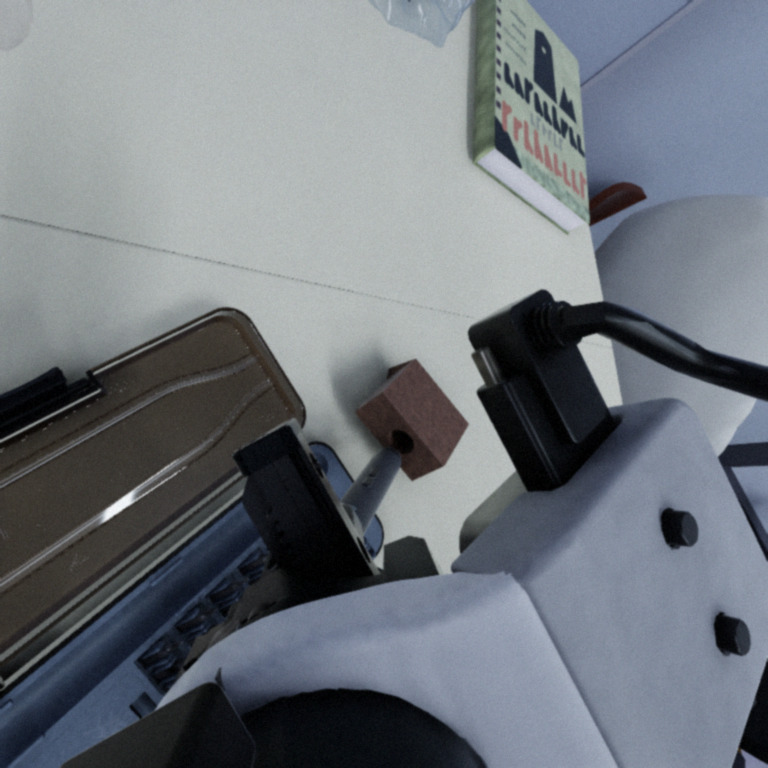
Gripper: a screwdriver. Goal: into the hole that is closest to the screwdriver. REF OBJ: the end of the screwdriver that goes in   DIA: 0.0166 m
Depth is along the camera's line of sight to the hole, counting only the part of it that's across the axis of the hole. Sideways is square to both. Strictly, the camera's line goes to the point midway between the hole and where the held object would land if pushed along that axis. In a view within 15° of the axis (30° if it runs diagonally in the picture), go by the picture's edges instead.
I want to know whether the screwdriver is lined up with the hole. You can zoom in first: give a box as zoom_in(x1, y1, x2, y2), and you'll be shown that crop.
zoom_in(300, 390, 440, 530)
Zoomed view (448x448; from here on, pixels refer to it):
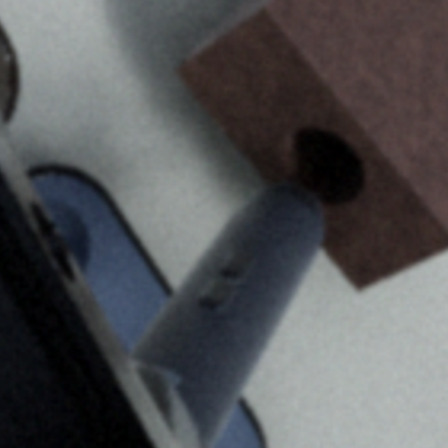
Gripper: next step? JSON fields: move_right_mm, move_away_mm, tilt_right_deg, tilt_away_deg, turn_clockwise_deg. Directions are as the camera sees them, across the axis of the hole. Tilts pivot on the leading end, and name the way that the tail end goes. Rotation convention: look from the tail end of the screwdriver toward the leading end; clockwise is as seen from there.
{"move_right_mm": 0.3, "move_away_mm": -4.5, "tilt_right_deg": -2, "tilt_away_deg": 21, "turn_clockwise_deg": 0}
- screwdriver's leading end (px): (306, 184)
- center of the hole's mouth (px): (322, 167)
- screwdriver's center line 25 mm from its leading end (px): (275, 234)
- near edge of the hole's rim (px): (343, 139)
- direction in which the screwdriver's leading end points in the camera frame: [0.25, -0.21, 0.95]
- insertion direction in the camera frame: [0.45, -0.45, 0.77]
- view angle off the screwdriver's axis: 24.1°
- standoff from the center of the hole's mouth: 1.9 mm
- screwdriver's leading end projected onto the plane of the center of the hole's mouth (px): (311, 179)
